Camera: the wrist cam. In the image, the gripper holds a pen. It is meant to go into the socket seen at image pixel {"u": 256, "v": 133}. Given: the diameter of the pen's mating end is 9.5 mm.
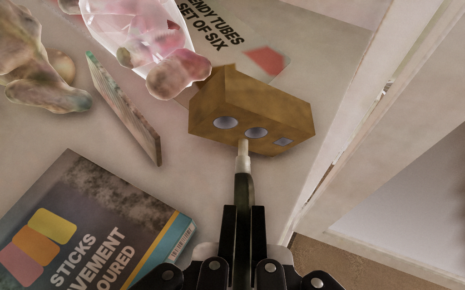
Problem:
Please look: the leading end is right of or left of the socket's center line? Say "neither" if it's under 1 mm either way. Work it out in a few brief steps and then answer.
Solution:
Leading end at x=243, y=140, socket at x=256, y=133
Gap along the axis ≈ 2.3 mm
Pushed straight in, it lands at x=243, y=136
Its miss has a component of 13.2 px left
Scale that way ≈ 1.62 px/mm
Offset = 13.2 / 1.62 = 8.1 mm
Answer: Left

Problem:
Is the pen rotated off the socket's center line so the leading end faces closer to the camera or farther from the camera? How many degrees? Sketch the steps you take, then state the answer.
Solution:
If it were straight, the pen would be seen about 63° from end-on
It's seen about 69° from end-on
Its rear end leans 69 - 63 = 6° farther from the camera, so its leading end points closer to the camera
Answer: 6° closer

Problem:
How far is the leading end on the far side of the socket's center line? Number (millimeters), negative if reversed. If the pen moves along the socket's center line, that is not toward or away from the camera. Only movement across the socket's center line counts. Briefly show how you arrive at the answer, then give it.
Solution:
Leading end at x=243, y=140, socket at x=256, y=133
Gap along the axis ≈ 2.3 mm
Pushed straight in, it lands at x=243, y=136
Its miss has a component of 3.0 px farther from the camera
Scale that way ≈ 0.76 px/mm
Offset = 3.0 / 0.76 = 3.9 mm
Answer: 3.9

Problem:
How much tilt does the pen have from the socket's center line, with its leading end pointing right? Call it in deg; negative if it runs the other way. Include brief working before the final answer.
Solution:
Leading end at x=243, y=140
50 mm back along its center line: x=242, y=222
If it were straight, that would be at x=247, y=220
The difference has a component of 5.5 px left
At about 1.79 px/mm, that's 5.5 / 1.79 = 3.1 mm
Its rear end leans asin(3.1 / 50) = 4° that way, so its leading end points right
Answer: 4
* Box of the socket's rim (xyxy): [245, 127, 267, 138]
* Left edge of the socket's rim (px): x=245, y=133
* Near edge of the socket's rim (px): x=256, y=127
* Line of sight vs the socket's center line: 62°
